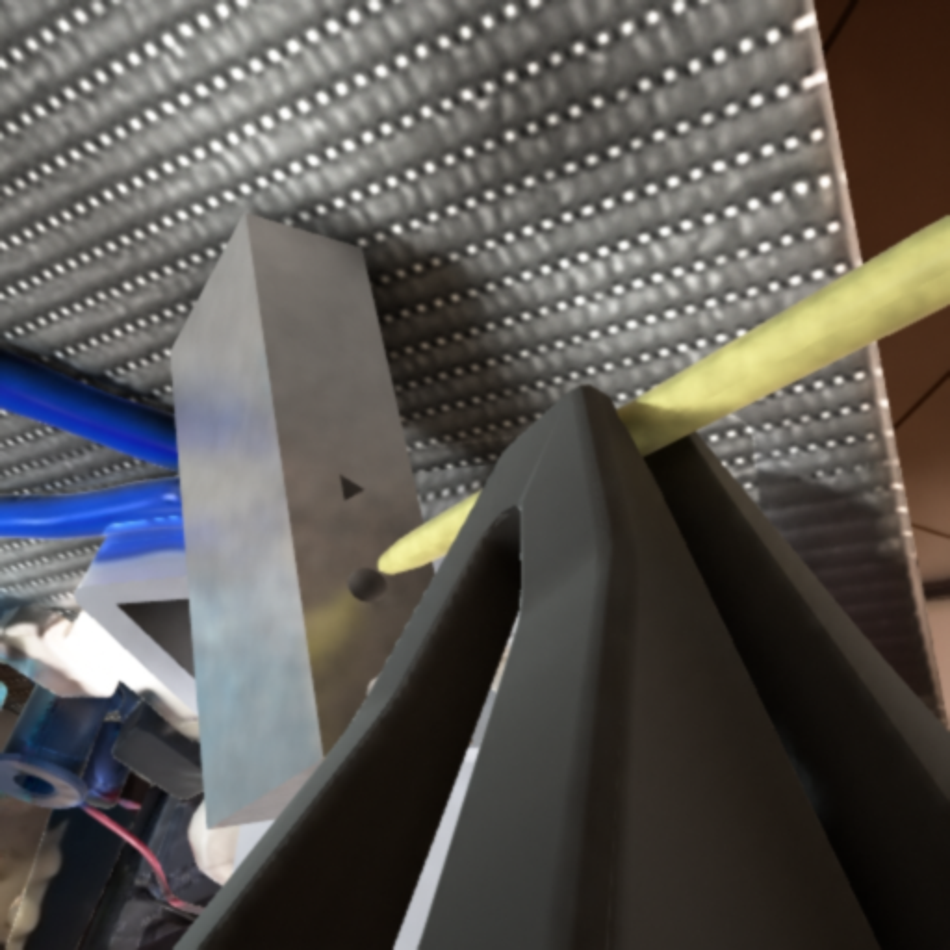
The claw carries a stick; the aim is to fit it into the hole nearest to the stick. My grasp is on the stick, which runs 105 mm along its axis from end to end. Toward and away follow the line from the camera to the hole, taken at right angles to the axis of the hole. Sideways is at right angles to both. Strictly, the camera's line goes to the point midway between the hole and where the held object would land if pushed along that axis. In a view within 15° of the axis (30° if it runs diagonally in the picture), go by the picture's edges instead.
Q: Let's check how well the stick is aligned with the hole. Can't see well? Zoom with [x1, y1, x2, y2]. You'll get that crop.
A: [230, 410, 450, 630]
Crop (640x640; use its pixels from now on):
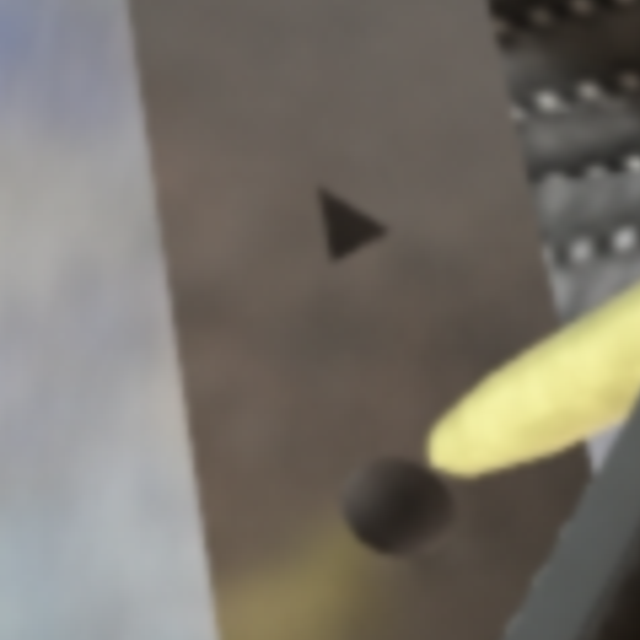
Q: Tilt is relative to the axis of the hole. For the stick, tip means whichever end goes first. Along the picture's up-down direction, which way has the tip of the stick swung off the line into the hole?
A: Upward
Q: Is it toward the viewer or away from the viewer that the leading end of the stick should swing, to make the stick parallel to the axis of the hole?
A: Toward
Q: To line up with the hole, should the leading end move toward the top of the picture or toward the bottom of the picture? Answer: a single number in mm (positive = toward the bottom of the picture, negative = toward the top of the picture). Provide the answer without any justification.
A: +1
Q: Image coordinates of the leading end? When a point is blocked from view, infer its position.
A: (441, 457)
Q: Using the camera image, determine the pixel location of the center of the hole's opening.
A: (398, 507)
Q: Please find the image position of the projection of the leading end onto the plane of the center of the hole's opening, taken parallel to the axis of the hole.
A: (398, 495)
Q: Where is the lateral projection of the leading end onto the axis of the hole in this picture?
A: (441, 469)
